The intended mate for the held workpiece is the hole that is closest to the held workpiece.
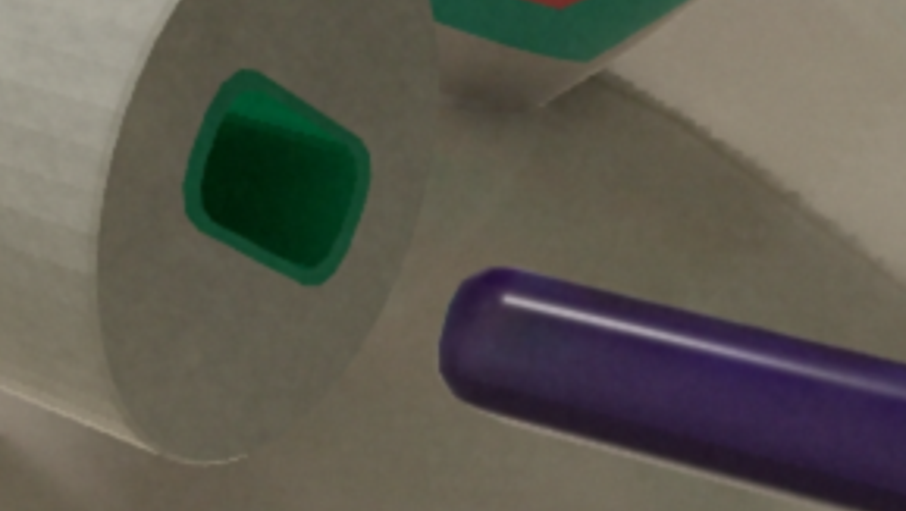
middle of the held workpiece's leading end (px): [459, 334]
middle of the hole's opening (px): [282, 182]
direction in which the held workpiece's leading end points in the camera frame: [-0.87, -0.20, 0.44]
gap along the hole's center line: 2.31 cm
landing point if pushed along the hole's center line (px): [219, 255]
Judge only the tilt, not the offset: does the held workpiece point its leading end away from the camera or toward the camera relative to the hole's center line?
toward
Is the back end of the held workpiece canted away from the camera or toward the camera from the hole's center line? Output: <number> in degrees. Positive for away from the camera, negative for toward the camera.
14.8
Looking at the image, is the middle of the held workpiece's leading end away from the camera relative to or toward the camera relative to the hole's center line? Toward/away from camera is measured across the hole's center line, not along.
toward
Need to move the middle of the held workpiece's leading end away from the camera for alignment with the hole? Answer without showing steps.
yes
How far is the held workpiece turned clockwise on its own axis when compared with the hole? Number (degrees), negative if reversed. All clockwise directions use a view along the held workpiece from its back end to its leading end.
-2.8
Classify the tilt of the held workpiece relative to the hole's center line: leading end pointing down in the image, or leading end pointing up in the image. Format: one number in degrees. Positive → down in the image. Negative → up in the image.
3.6
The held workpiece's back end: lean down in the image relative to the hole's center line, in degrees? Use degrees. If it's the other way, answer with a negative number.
-3.6
